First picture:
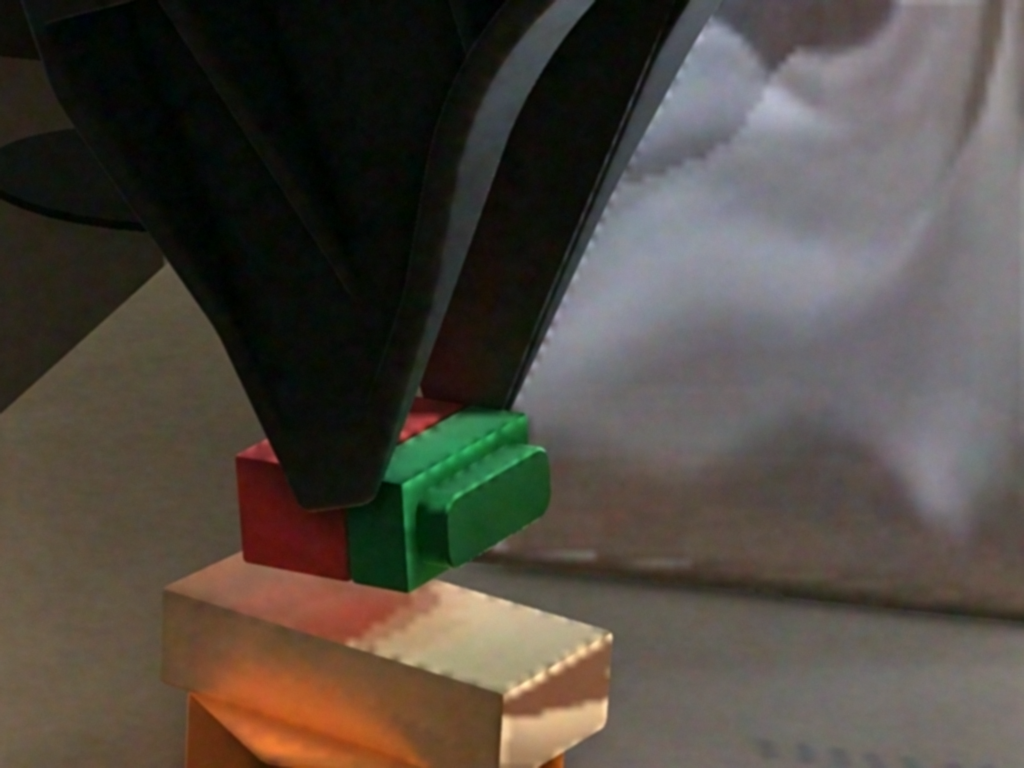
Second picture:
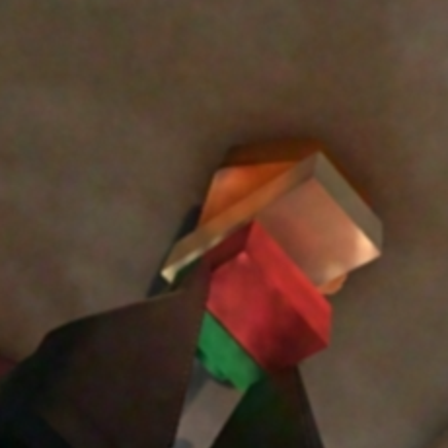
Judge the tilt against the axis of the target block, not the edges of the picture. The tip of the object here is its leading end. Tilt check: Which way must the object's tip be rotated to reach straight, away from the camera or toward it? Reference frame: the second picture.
The tip must be rotated 6° toward the camera.
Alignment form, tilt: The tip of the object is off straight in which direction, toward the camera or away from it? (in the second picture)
The tip is off straight by 6° away from the camera.
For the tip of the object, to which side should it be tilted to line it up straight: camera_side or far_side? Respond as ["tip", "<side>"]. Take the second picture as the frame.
["tip", "camera_side"]
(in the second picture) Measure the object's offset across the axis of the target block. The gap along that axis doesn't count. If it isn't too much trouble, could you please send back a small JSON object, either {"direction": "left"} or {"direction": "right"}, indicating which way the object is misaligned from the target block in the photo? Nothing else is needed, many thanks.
{"direction": "left"}
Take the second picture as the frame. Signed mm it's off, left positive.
0.9 mm
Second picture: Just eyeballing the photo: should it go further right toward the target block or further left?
It should go further right.
